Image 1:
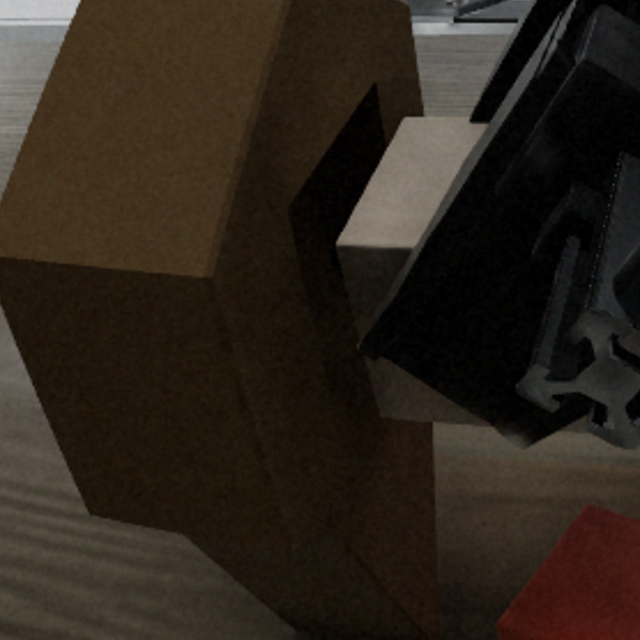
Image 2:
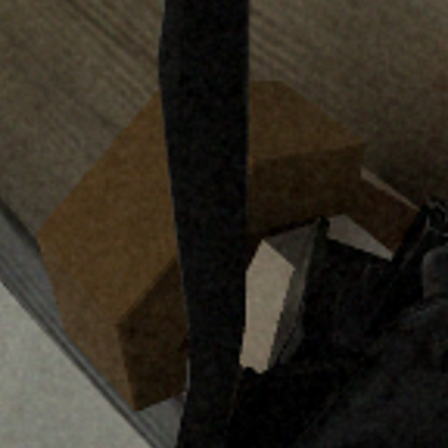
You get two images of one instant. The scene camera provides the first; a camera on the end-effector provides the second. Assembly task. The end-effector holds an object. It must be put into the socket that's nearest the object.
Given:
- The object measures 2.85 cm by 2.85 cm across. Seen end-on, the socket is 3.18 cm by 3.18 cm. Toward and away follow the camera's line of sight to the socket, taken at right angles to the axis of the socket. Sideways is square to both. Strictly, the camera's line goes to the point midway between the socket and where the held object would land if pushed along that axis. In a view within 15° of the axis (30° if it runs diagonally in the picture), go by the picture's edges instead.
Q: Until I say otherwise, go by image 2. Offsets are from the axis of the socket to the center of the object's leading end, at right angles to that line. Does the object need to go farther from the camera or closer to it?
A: Closer to the camera, by 2 mm.
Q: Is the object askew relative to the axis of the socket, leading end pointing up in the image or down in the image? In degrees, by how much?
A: 0.9° up
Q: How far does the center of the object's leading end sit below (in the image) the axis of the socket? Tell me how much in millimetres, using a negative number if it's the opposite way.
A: -5
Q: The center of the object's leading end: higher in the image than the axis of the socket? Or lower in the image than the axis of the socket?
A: Higher
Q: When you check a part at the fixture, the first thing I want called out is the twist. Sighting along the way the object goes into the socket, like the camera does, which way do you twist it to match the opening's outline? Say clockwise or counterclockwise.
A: clockwise
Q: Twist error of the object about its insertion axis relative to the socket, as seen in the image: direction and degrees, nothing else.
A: counterclockwise 3.1°
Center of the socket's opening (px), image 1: [356, 247]
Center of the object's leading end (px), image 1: [391, 265]
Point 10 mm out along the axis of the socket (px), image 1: [432, 252]
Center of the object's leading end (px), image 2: [280, 275]
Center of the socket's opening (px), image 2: [251, 282]
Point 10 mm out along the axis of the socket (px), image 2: [283, 311]
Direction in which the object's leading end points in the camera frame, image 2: [-0.69, -0.53, 0.49]
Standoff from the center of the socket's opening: 3 mm
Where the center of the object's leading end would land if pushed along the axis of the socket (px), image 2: [271, 266]
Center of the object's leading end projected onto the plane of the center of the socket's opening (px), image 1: [369, 263]
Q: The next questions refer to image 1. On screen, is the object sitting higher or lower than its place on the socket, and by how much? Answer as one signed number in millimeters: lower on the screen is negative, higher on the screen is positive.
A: -2 mm
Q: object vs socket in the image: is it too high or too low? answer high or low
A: low
